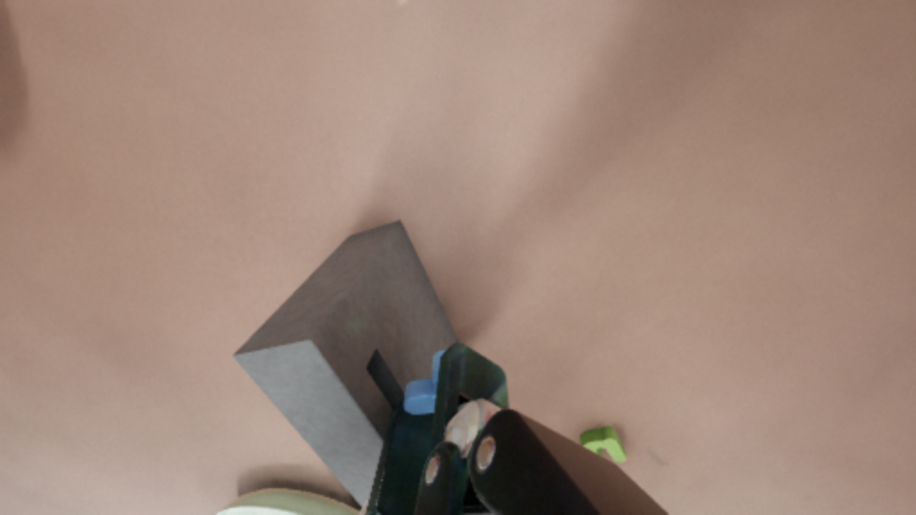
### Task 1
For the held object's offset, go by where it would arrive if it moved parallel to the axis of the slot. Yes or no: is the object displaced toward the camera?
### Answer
Yes
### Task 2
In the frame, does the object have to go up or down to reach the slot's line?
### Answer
It has to go up in the frame.
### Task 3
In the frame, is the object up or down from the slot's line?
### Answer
It's down from the line in the frame.
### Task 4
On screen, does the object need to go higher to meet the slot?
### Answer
Yes
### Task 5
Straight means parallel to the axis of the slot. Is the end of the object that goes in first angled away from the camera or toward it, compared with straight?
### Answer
toward
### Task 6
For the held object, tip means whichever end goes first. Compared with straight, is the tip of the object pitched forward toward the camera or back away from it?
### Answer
The tip is pitched forward toward the camera.
